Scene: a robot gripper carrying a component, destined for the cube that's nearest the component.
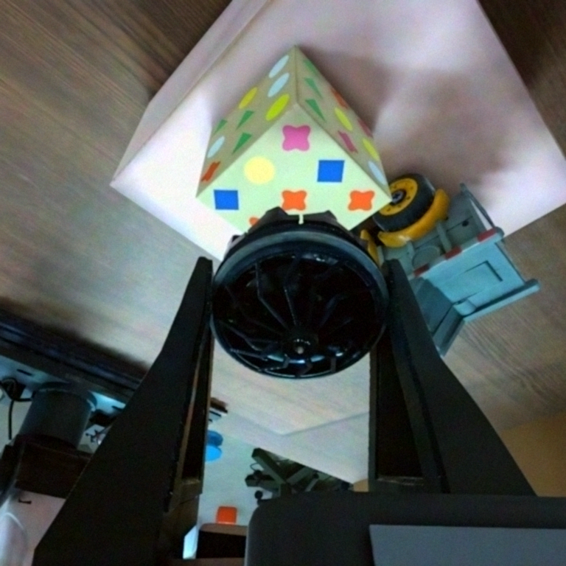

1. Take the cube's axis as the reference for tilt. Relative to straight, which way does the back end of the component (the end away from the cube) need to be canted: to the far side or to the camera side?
Far side
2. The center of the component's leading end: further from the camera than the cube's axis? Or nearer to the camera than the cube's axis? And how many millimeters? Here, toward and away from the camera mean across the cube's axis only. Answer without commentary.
0.3 mm nearer
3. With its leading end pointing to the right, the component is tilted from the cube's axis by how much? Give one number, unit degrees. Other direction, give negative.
-1
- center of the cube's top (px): [293, 200]
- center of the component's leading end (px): [297, 272]
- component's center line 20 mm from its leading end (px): [299, 308]
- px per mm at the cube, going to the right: 2.6
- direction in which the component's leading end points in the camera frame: [0.00, -0.55, 0.84]
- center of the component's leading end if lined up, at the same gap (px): [296, 272]
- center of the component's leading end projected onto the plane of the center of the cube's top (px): [295, 200]
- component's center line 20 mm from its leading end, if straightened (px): [299, 319]
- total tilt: 13°
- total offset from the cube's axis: 0.5 mm
